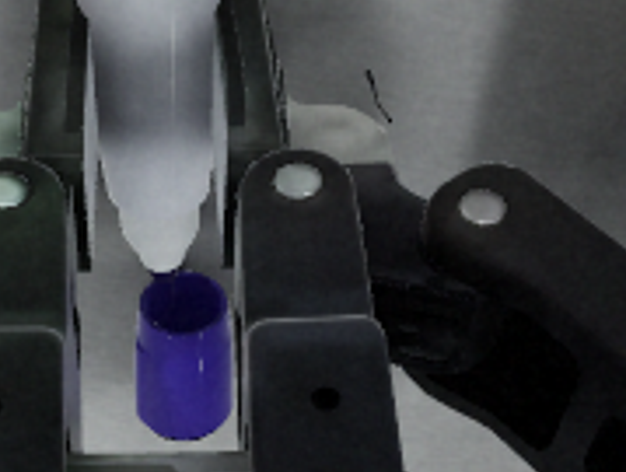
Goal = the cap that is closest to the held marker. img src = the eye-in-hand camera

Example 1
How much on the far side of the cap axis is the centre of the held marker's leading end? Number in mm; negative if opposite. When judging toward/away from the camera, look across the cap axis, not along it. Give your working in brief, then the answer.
Leading end at (165, 278), cap at (183, 302)
Gap along the axis ≈ 6.9 mm
Pushed straight in, it lands at (166, 304)
Its miss has a component of 1.1 px to the near side
Scale that way ≈ 4.61 px/mm
Offset = 1.1 / 4.61 = 0.2 mm
Answer: -0.2
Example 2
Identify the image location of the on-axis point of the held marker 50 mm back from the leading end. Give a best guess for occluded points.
(154, 45)
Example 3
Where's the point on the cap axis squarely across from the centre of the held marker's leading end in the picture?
(183, 276)
